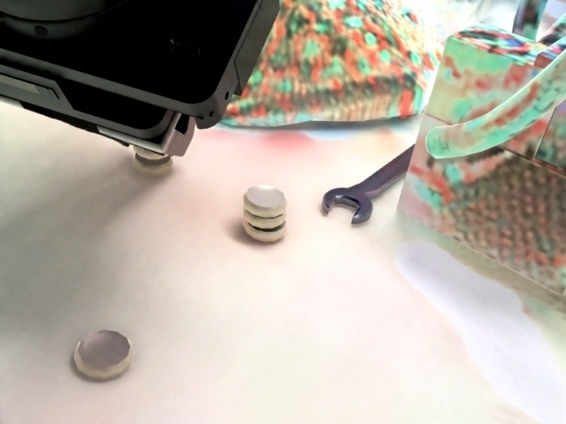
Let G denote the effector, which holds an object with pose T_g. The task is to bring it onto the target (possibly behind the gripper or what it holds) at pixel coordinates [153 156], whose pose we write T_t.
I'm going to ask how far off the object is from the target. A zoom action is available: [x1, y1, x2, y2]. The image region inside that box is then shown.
[110, 110, 210, 210]
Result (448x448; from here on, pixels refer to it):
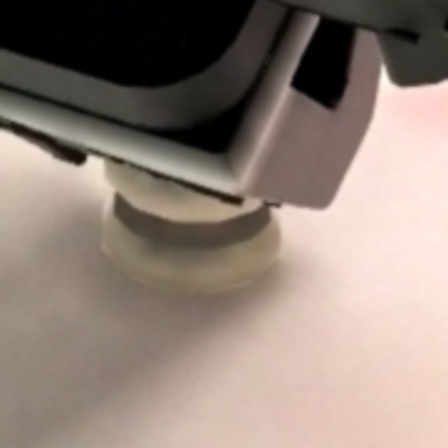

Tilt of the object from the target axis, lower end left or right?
right

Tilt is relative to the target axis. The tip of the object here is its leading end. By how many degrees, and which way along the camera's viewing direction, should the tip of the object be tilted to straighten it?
3° toward the camera

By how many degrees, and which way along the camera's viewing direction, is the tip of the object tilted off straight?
3° away from the camera
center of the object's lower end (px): (194, 175)
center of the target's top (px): (192, 207)
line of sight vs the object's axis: 55 degrees
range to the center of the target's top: 28.7 cm

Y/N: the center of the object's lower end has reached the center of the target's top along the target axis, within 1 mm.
no
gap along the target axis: 3 mm
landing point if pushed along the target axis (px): (193, 206)
